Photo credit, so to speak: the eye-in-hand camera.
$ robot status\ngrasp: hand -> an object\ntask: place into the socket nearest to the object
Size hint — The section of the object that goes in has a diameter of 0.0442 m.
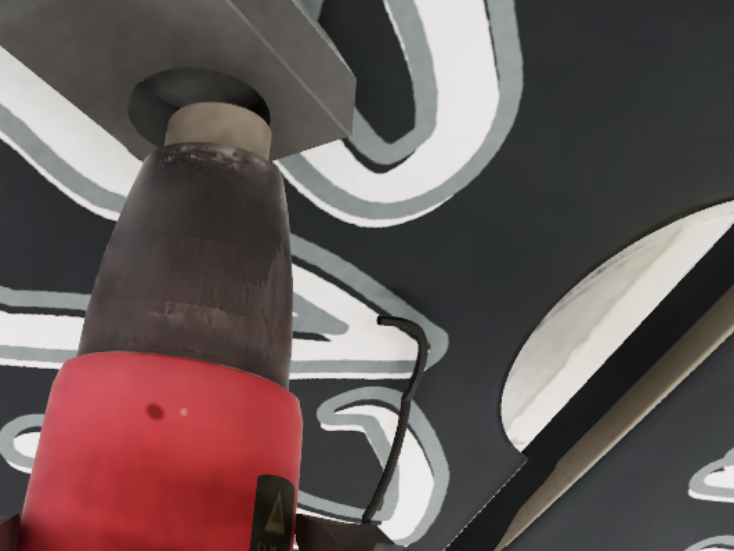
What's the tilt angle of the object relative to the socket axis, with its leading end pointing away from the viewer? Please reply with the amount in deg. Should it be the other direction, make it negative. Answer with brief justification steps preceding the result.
If it were straight, the object would be seen about 54° from end-on
It's seen about 61° from end-on
Its back end leans 61 - 54 = 7° away from the viewer, so its leading end points toward the viewer
Answer: -7

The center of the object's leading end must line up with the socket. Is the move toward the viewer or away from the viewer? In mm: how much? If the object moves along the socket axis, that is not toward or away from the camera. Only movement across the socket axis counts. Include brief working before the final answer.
Leading end at (219,128), socket at (197,116)
Gap along the axis ≈ 10.1 mm
Pushed straight in, it lands at (223,102)
Its miss has a component of 18.2 px toward the viewer
Scale that way ≈ 1.99 px/mm
Offset = 18.2 / 1.99 = 9.1 mm
Answer: Away, 9.1 mm
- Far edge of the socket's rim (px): (192,157)
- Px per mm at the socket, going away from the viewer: 1.9
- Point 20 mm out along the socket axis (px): (189,168)
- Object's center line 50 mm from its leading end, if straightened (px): (197,272)
